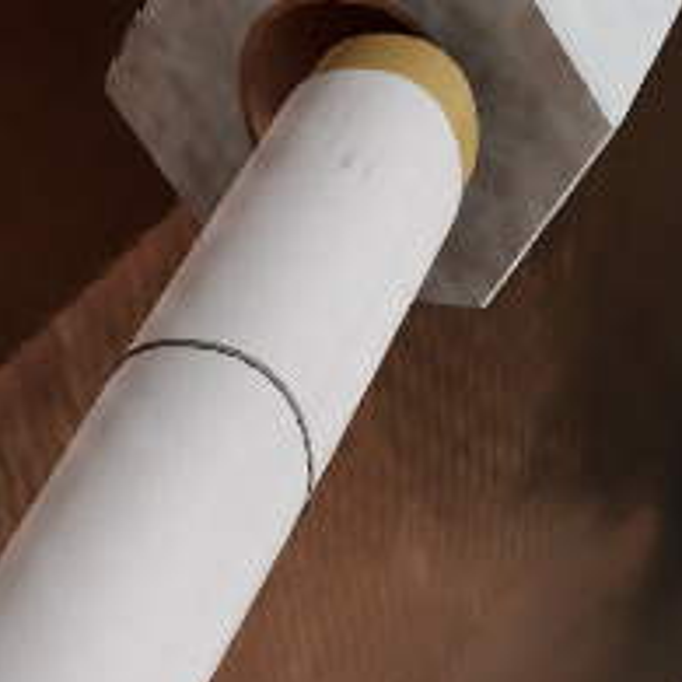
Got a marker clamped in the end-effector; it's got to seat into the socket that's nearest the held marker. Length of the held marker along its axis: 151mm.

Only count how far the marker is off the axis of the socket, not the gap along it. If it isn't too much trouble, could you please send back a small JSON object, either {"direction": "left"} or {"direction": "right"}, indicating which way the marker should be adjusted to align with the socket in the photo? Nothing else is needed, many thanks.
{"direction": "left"}
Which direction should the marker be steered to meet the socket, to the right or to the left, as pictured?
It should be steered to the left.
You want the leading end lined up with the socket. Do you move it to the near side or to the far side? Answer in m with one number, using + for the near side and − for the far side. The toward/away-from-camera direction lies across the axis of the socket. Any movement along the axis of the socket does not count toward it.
-0.0055
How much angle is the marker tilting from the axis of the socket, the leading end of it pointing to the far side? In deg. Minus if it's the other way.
1
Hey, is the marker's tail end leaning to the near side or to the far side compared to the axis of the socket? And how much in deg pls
Near side, 1°
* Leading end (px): (396, 117)
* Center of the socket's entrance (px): (346, 107)
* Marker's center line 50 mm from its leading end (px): (125, 584)
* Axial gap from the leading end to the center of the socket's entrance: 0.0050 m
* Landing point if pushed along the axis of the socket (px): (419, 75)
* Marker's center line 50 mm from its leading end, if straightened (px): (126, 592)
